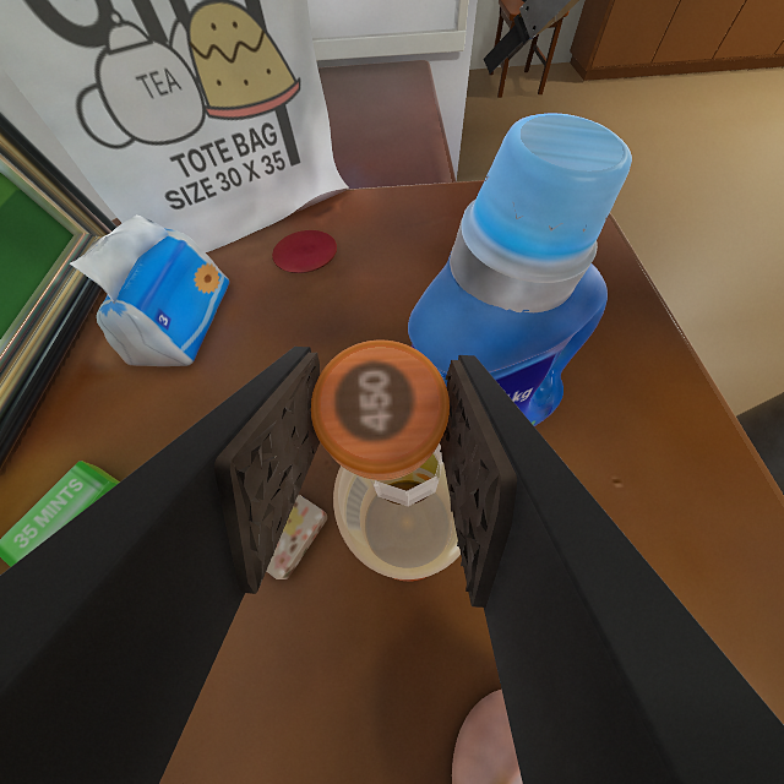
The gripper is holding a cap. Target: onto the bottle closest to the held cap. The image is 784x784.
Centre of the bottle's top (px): (403, 451)
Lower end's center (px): (382, 419)
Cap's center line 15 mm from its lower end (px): (380, 404)
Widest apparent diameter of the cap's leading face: 117 px
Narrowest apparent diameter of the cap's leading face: 114 px
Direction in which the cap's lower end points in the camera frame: [0.00, 0.31, 0.95]
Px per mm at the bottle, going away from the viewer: 3.2
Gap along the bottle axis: 14.4 mm
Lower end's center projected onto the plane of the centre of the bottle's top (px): (385, 439)
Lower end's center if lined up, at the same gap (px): (402, 432)
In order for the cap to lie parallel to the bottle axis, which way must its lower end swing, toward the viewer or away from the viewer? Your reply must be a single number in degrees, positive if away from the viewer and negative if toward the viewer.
-12
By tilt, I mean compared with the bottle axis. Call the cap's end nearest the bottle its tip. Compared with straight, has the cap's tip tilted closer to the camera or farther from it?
Farther from the camera.
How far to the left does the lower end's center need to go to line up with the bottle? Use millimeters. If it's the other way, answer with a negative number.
-5.0
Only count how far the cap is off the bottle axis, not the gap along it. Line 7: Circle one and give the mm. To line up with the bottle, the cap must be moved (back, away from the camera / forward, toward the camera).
Forward, toward the camera, 4.5 mm
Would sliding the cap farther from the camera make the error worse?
Yes
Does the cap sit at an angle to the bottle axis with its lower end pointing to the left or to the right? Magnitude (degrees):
Left, 1 degree
